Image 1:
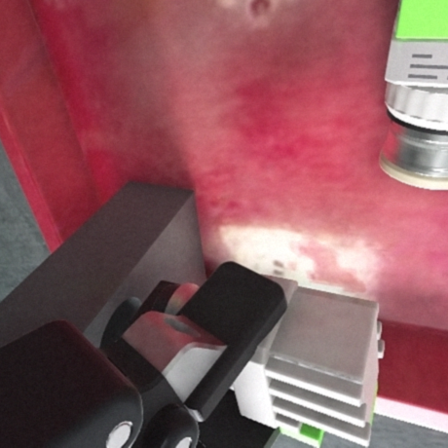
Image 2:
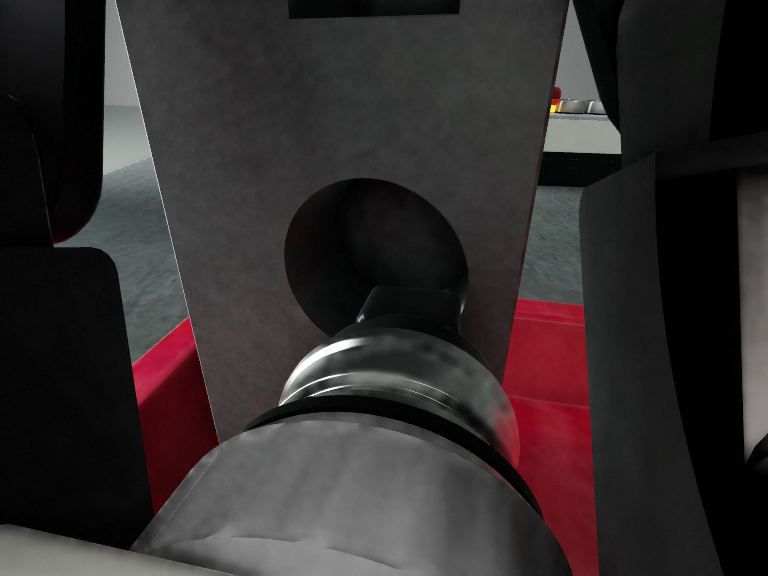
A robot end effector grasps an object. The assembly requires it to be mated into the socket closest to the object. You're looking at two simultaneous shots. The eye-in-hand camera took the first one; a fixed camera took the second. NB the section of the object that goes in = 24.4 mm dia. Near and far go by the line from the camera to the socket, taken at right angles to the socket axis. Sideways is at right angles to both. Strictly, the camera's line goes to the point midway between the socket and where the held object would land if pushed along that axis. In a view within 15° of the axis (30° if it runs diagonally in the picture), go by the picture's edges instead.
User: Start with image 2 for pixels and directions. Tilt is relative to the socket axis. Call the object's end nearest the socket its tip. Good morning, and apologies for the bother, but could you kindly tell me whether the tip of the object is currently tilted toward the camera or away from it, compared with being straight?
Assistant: Away
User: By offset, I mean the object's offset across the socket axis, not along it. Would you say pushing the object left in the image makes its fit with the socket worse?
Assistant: No
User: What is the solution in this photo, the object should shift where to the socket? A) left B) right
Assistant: A
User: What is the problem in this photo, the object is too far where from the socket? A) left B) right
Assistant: B
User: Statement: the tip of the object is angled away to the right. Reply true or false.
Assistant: false
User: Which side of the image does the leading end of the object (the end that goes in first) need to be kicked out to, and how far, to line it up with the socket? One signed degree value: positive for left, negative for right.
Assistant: -4°
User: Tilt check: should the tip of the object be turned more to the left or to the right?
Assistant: right
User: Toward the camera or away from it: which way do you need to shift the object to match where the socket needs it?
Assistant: Toward
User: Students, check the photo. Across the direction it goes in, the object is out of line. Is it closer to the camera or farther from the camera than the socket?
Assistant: Farther
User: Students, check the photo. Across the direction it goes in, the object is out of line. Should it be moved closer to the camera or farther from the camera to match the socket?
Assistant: Closer
